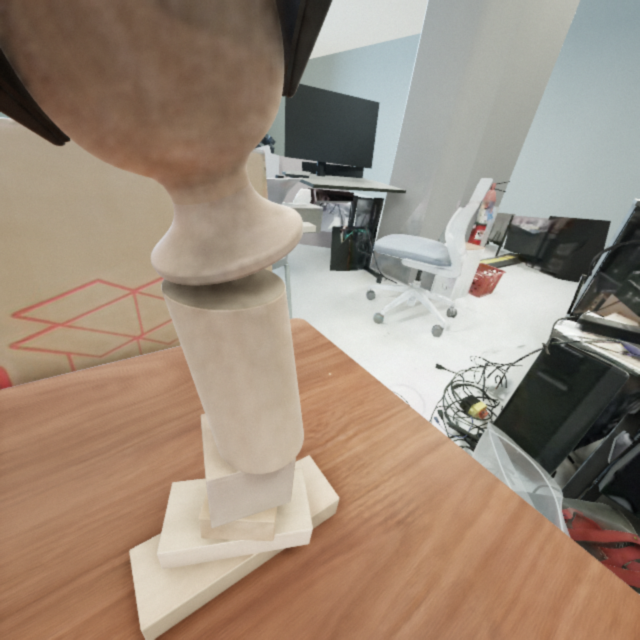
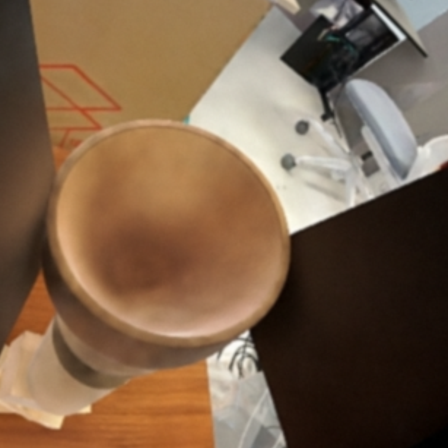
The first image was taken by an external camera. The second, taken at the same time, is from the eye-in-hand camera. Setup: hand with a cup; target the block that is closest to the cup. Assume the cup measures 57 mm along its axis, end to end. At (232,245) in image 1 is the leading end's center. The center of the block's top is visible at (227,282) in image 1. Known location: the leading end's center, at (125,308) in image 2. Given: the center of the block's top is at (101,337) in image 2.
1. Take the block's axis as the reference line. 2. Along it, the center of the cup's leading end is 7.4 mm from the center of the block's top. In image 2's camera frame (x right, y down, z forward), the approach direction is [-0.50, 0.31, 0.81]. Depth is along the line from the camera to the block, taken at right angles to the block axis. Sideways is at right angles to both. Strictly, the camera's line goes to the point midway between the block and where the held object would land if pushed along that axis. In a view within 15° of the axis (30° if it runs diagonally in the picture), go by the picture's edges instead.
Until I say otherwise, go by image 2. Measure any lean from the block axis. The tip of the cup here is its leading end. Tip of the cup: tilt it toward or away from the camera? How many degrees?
Toward, 17°
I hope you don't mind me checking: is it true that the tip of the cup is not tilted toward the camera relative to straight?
Yes
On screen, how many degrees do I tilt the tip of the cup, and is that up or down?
9°, up
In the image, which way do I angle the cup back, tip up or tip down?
Tip up
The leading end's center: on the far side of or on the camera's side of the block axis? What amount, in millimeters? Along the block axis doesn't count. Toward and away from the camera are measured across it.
Far side, 8 mm
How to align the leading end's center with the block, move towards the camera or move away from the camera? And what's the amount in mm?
Towards, 8 mm
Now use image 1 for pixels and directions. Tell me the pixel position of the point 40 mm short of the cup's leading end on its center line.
(163,60)
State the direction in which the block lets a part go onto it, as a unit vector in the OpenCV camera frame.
[-0.12, 0.86, 0.49]
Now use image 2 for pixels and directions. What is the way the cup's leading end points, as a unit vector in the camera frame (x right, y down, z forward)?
[-0.19, 0.33, 0.92]
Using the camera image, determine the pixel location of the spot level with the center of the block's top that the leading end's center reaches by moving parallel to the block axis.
(113,314)
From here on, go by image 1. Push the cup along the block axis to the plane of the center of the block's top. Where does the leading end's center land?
(232,270)
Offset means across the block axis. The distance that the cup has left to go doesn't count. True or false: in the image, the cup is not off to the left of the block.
True
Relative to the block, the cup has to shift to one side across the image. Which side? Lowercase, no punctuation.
left
